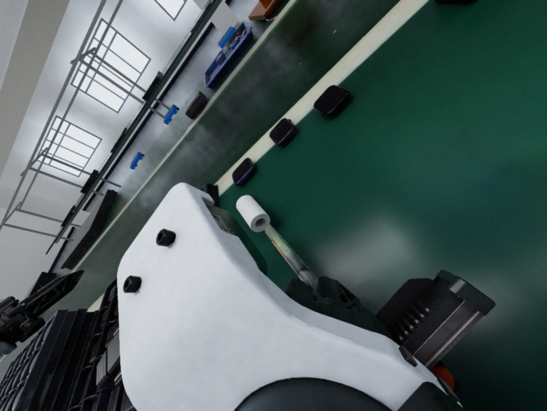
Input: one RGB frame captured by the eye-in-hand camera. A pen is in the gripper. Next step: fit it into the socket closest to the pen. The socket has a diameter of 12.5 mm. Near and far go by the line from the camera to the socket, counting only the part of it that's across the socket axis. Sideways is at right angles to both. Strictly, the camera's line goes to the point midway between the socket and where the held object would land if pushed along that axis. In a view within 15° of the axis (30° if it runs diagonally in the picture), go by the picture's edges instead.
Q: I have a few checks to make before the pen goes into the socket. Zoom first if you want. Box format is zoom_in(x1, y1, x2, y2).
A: zoom_in(210, 190, 310, 290)
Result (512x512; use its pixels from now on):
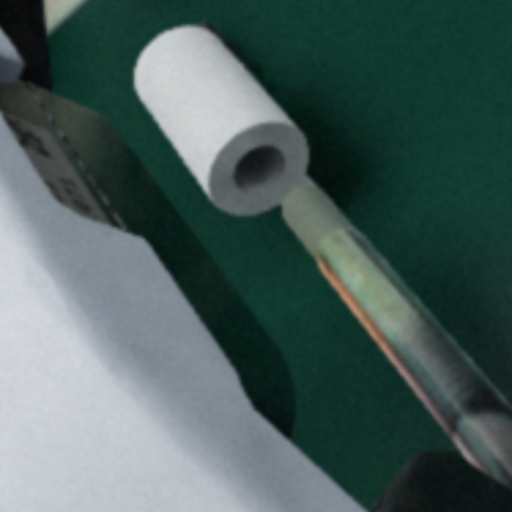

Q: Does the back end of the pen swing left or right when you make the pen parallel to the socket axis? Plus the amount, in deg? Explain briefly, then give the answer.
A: Leading end at (300, 201)
50 mm back along its center line: (431, 362)
If it were straight, that would be at (430, 362)
The difference has a component of 0.7 px right
At about 5.85 px/mm, that's 0.7 / 5.85 = 0.1 mm
Its back end leans asin(0.1 / 50) = 0° that way
Answer: 0 deg

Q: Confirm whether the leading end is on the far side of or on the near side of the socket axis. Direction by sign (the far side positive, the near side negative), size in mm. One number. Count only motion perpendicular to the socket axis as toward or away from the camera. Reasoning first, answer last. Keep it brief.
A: Leading end at (300, 201), socket at (259, 169)
Gap along the axis ≈ 19.7 mm
Pushed straight in, it lands at (260, 151)
Its miss has a component of 13.4 px to the near side
Scale that way ≈ 3.34 px/mm
Offset = 13.4 / 3.34 = 4.0 mm
Answer: -4.0
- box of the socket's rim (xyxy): [233, 145, 285, 193]
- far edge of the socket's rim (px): (272, 185)
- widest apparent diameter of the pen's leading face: 47 px
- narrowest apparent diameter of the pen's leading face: 33 px
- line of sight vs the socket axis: 42 deg
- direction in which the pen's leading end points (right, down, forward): [-0.47, -0.47, 0.75]
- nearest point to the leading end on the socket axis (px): (299, 219)
